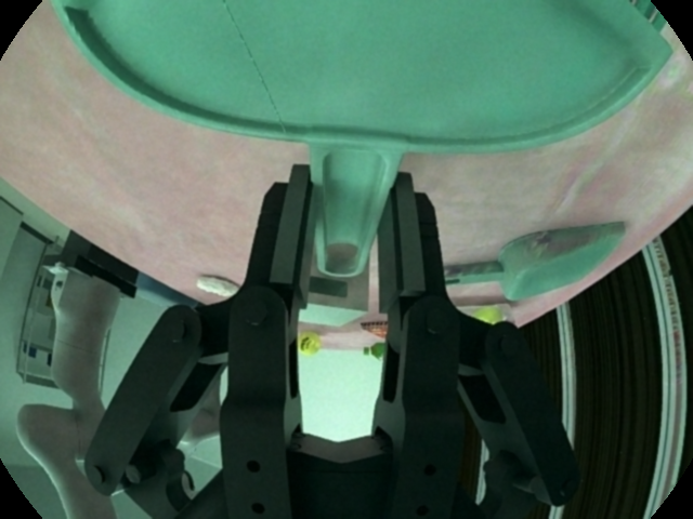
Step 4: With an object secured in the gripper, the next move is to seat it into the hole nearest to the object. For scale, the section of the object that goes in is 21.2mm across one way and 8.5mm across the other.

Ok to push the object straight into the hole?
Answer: Not yet. Swing the object's tail end 15 degrees right, pivoting on its leading end. Move the object 3.1 mm down in the image. Then push it straight in.
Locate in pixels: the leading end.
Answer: (340, 269)
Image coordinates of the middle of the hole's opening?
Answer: (328, 286)
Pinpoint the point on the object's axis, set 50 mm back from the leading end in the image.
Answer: (347, 209)
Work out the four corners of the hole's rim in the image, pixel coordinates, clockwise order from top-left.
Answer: (309, 275), (347, 282), (347, 298), (307, 291)
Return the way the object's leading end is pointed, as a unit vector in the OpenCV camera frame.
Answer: [-0.07, 0.42, 0.91]
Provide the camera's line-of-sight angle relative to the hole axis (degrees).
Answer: 23 degrees
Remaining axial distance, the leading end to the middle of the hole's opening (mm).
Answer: 20.3 mm
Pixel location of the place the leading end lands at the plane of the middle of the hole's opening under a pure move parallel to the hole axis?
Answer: (328, 281)
